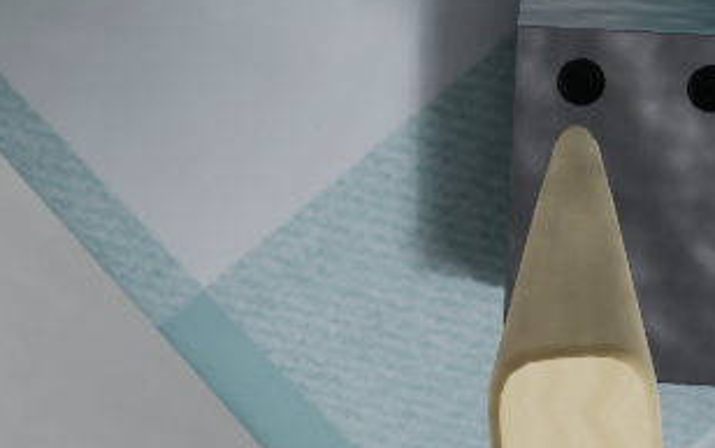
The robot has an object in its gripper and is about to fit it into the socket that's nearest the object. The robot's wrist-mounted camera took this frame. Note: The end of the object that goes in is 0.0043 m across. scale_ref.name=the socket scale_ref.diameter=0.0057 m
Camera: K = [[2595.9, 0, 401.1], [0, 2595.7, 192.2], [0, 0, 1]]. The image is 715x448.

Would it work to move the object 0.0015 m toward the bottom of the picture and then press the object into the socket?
No. That move goes the wrong way. Swing the object's rear end 12° toward the bottom of the picture, pivoting on its leading end. Move the object 0.0015 m toward the top of the picture. Then push it straight in.

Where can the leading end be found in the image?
(576, 141)

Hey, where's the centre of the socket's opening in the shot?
(581, 82)

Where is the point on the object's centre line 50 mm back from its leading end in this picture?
(576, 164)

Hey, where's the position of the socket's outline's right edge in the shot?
(605, 82)

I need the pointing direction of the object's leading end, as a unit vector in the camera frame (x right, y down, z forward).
[0.07, -0.06, 1.00]

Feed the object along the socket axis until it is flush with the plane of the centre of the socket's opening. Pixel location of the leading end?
(578, 95)

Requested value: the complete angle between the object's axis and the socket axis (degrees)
12°
